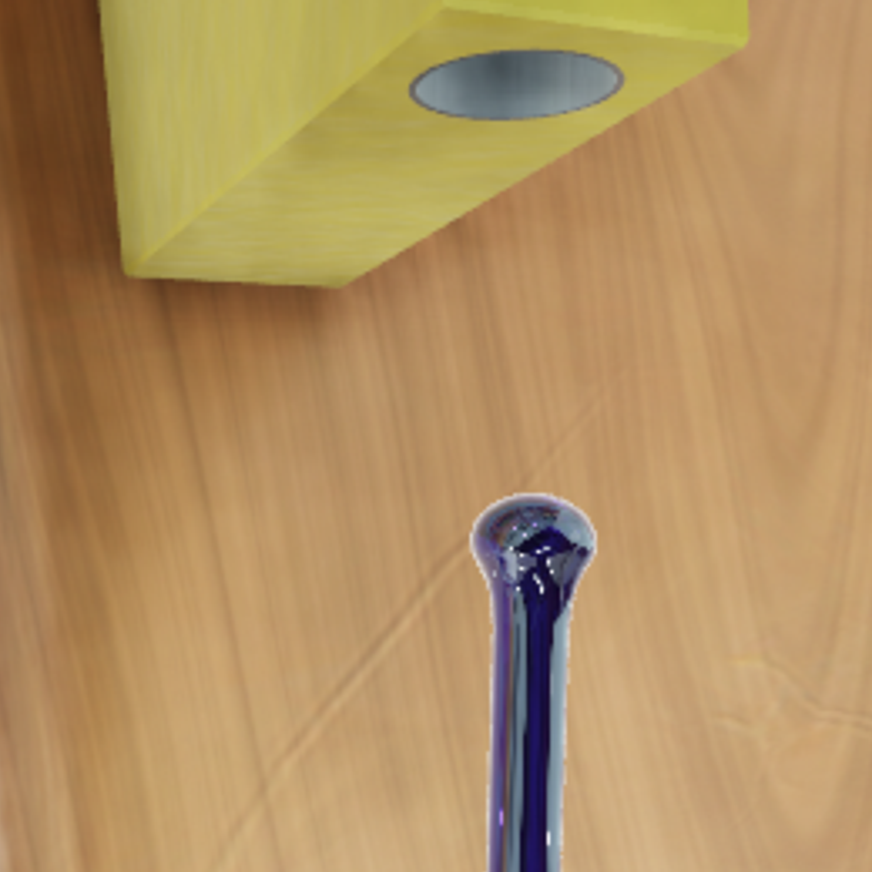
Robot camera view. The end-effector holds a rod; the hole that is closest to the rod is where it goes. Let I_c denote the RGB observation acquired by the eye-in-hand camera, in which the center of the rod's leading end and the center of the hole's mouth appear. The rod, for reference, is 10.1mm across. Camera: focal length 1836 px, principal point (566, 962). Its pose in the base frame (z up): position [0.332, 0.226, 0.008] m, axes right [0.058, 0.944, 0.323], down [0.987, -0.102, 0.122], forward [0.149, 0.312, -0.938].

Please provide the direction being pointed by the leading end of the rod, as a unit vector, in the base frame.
[-1.00, 0.09, 0.02]
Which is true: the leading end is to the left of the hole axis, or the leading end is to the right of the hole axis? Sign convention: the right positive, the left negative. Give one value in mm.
-0.4
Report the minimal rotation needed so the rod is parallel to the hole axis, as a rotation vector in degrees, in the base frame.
[0, -1, 5]
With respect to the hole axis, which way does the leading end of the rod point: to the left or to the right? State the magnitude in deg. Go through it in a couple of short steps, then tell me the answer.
Leading end at (534, 494)
20 mm back along its center line: (527, 744)
If it were straight, that would be at (549, 743)
The difference has a component of 22.3 px to the left
At about 12.2 px/mm, that's 22.3 / 12.2 = 1.8 mm
Its tail end leans asin(1.8 / 20) = 5° that way, so its leading end points to the right
=> Right, 5°
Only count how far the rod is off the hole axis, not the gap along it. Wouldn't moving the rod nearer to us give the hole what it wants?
Yes
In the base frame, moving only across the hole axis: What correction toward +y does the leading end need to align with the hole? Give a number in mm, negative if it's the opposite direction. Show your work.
Move to the right ≈ 0.4 mm, along [0.00, 0.95, 0.31]
Move away from the viewer ≈ -8.5 mm, along [0.00, 0.31, -0.95]
y: 0.4 × 0.95 + -8.5 × 0.31 = -2.3 mm
=> -2.3
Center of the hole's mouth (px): (516, 86)
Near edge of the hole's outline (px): (514, 52)
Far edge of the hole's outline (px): (518, 117)
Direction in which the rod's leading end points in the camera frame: [0.03, -0.99, -0.14]
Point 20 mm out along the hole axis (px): (533, 368)
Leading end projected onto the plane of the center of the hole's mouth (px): (513, 122)
